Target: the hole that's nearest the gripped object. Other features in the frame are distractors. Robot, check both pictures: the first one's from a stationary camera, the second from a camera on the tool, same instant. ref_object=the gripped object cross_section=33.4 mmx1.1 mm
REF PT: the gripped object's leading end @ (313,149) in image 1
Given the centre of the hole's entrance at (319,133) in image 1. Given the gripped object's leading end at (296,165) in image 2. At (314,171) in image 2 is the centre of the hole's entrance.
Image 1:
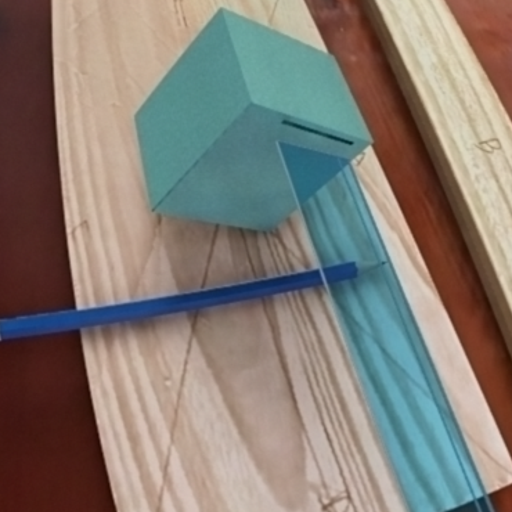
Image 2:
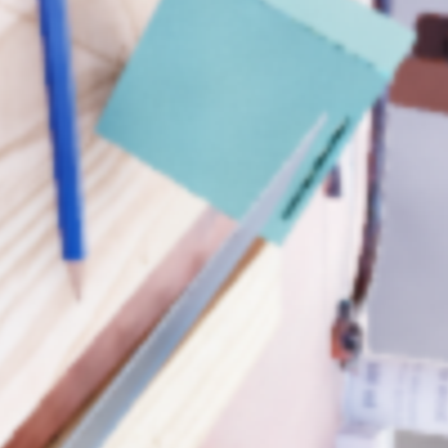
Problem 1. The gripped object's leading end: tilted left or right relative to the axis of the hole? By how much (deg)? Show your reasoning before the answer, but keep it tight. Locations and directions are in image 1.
Leading end at (313,149)
50 mm back along its center line: (363,281)
If it were straight, that would be at (365,280)
The difference has a component of 1.5 px left
At about 3.38 px/mm, that's 1.5 / 3.38 = 0.4 mm
Its tail end leans asin(0.4 / 50) = 0° that way
=> 0 deg

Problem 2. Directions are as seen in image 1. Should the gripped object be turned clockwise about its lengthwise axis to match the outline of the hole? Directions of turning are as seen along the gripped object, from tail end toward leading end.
yes

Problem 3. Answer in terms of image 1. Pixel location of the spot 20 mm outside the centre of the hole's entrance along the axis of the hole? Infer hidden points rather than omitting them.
(339,181)

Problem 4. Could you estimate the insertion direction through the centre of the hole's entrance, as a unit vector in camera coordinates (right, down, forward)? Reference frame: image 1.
[-0.32, -0.77, 0.56]

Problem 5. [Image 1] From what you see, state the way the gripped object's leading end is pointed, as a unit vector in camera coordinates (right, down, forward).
[-0.31, -0.77, 0.56]

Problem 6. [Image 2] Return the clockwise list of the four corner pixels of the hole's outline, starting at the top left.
(344,116), (351,120), (285,222), (279,219)

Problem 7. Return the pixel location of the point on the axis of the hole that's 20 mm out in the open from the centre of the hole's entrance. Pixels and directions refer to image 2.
(296,197)

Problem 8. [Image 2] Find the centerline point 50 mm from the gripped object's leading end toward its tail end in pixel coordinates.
(243,236)

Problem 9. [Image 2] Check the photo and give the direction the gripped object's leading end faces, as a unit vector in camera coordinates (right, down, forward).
[0.41, -0.34, 0.84]

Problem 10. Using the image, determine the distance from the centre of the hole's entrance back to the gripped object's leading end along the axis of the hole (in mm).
3.8 mm

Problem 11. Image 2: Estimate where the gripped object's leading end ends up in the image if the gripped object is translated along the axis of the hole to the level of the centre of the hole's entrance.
(300,161)

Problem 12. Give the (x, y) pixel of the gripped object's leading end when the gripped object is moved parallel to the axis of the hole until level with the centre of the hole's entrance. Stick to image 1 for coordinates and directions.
(310,141)

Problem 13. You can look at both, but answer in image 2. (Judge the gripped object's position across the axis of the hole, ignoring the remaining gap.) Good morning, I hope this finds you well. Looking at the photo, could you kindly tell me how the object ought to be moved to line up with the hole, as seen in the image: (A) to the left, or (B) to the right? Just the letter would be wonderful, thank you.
B

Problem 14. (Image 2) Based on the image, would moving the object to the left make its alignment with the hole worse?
Yes

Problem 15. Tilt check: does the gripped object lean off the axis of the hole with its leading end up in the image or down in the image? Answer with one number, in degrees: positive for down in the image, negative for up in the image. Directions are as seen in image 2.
+1
